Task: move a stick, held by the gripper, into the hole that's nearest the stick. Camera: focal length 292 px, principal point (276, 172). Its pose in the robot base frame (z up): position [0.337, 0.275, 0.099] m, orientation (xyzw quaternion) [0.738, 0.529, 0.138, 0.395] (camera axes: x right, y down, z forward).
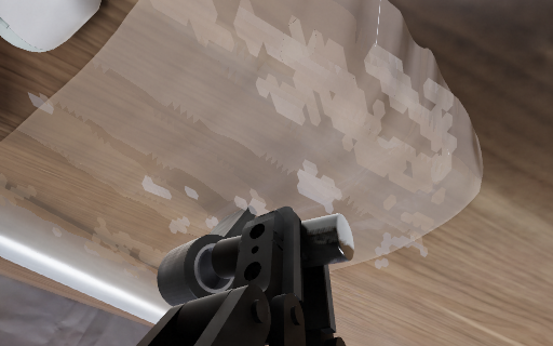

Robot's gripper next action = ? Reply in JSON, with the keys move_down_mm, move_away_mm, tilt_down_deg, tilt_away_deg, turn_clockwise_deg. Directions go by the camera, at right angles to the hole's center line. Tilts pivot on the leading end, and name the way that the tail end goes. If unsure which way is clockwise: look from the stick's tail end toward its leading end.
{"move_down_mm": 2.7, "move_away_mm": 0.4, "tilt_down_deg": -5, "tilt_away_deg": -14, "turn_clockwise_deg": 0}
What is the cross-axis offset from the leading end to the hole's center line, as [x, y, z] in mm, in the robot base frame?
[1.9, 0.8, 1.9]
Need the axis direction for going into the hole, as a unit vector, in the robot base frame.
[0.37, -0.93, 0.00]
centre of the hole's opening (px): (215, 267)
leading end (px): (223, 259)
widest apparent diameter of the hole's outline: 43 px
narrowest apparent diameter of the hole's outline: 35 px
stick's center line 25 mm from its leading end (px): (266, 251)
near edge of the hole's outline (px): (197, 273)
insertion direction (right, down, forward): [-0.68, 0.37, 0.64]
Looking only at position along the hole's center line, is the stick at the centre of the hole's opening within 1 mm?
no
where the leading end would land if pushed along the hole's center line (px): (213, 262)
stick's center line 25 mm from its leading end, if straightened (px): (256, 248)
